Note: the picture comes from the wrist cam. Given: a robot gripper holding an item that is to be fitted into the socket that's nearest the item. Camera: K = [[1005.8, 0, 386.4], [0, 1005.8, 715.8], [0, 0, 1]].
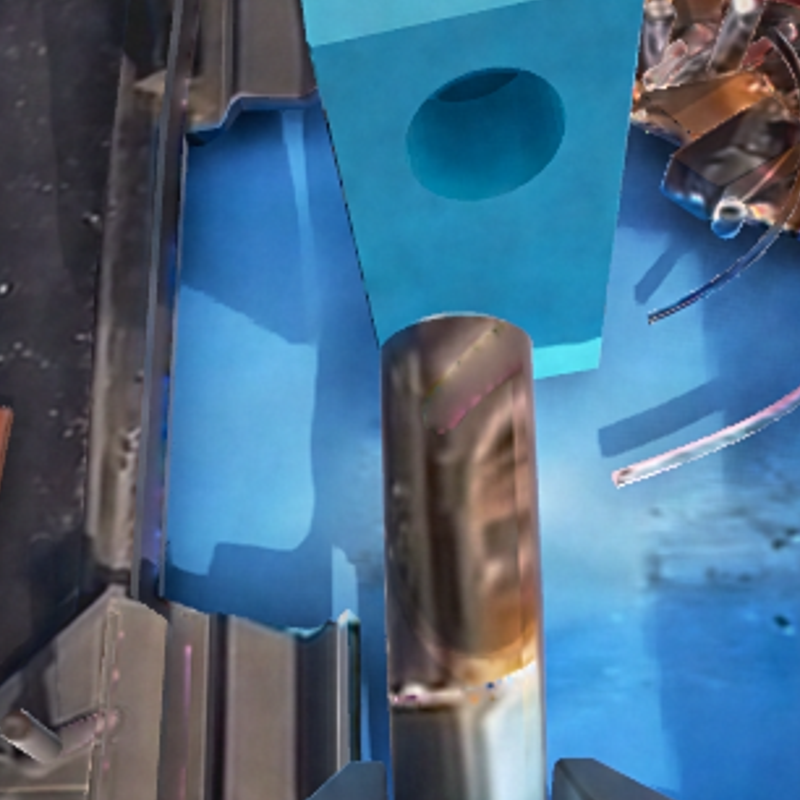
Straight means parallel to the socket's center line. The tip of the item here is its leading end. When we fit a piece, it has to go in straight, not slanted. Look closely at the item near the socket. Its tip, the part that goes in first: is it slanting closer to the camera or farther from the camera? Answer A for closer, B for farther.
A
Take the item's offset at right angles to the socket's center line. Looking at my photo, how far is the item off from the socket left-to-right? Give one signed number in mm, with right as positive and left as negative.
-7 mm
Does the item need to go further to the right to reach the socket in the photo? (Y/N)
Y
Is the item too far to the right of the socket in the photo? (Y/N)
N
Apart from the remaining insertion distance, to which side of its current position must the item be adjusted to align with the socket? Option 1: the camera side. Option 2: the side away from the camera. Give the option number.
2
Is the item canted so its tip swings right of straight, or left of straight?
Right
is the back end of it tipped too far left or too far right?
left
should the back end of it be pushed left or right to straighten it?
right
